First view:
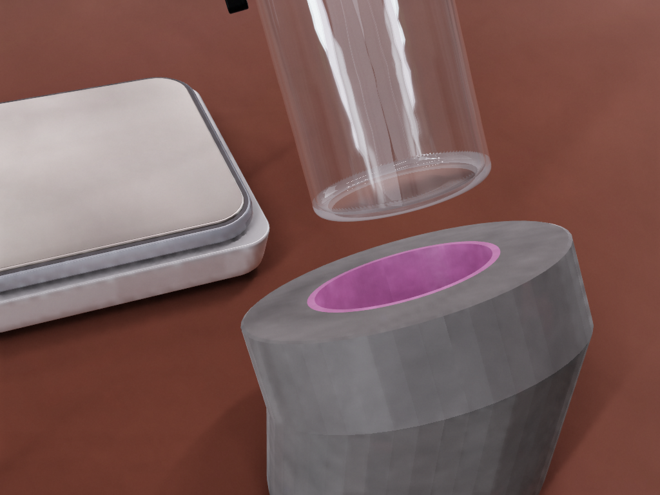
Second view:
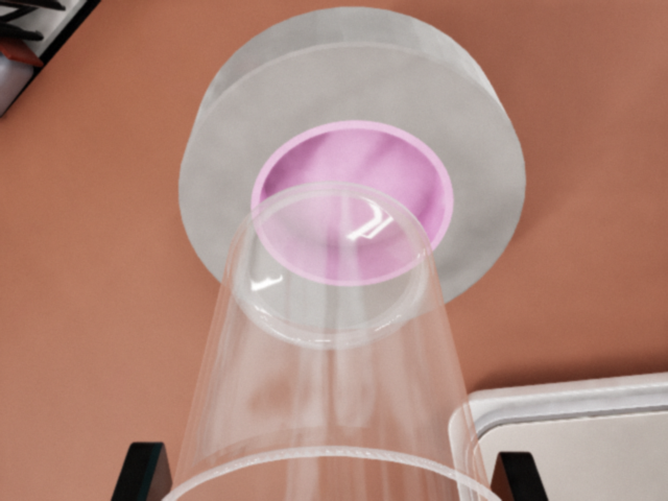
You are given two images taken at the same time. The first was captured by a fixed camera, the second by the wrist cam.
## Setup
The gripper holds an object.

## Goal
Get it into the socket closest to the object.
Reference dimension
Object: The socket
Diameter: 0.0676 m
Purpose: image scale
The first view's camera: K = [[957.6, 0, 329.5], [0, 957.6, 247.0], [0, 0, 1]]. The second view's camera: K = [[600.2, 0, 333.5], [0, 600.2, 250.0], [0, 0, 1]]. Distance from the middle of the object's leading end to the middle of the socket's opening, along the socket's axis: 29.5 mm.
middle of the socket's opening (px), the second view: (352, 212)
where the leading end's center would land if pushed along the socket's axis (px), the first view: (423, 267)
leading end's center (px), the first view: (402, 191)
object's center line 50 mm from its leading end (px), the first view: (369, 56)
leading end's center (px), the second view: (330, 266)
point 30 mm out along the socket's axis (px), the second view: (356, 266)
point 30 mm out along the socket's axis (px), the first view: (380, 197)

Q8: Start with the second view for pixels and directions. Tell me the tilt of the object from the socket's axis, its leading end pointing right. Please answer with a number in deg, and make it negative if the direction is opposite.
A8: 1
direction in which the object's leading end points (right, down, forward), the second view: [0.00, -0.57, 0.82]
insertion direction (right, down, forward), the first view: [0.28, 0.94, 0.20]
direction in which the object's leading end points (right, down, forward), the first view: [0.26, 0.93, 0.27]
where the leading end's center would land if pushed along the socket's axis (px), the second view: (329, 213)
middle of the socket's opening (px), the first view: (402, 274)
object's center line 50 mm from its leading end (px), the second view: (330, 382)

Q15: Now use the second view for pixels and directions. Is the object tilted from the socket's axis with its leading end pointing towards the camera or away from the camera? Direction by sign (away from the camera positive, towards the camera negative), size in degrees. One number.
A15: 5
